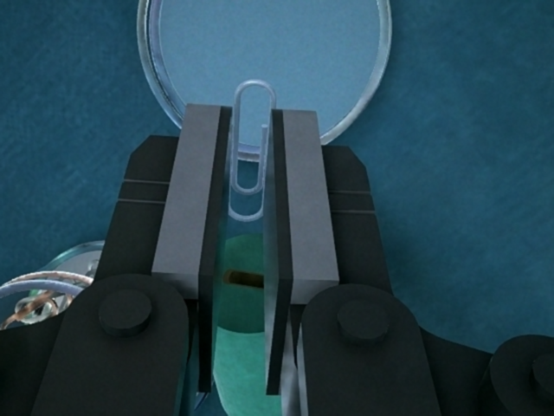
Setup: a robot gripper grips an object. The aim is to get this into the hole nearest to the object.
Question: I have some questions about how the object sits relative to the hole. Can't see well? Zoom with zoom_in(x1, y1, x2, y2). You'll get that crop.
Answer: zoom_in(120, 40, 400, 320)
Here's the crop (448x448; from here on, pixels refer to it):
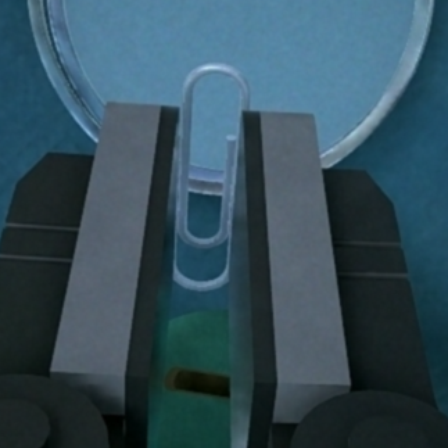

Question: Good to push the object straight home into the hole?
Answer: No. Tilt the object's back end 9° left and 5° to the near side, pivoting on its leading end. Turn it 13° clockwise, as seen from its back end. Shift the object 4 mm to the near side. Then guide it straight in.

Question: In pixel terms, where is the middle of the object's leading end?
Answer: (199, 289)

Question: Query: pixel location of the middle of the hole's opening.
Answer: (212, 384)

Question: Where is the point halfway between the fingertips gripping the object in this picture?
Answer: (204, 230)

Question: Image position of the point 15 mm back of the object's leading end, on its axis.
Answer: (206, 177)

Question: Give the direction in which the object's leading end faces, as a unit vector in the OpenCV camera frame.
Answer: [-0.07, 0.75, 0.65]

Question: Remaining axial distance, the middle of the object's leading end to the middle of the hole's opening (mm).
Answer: 12 mm

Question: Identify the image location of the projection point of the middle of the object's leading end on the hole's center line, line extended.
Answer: (202, 318)

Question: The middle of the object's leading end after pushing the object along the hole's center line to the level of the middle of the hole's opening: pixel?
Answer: (209, 356)
